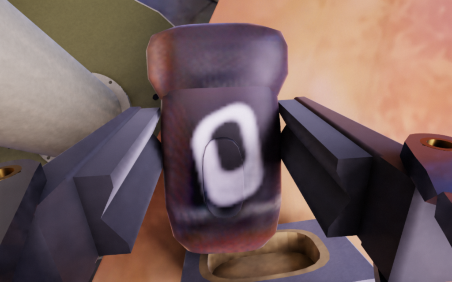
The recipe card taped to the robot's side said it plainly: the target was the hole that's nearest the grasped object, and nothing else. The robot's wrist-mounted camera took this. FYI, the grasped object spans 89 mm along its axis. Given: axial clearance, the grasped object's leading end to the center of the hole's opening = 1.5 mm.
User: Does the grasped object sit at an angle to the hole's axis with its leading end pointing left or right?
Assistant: Left
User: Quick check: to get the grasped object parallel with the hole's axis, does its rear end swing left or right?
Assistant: Left
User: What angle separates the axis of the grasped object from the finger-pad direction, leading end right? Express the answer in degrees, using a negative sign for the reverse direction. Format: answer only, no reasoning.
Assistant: -1
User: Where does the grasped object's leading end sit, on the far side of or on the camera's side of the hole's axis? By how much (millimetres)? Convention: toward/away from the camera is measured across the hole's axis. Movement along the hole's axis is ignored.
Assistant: Far side, 5.6 mm
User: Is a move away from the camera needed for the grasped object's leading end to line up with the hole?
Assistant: No
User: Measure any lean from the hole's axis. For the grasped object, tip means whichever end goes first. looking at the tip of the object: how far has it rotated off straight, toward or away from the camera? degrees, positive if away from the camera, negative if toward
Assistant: -6°
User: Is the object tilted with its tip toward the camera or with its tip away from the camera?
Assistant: It's tilted 6° with its tip toward the camera.
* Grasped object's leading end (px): (225, 245)
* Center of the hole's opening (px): (261, 252)
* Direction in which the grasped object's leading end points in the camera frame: [0.04, 0.99, 0.10]
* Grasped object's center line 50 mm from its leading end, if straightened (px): (209, 132)
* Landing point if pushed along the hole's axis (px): (226, 248)
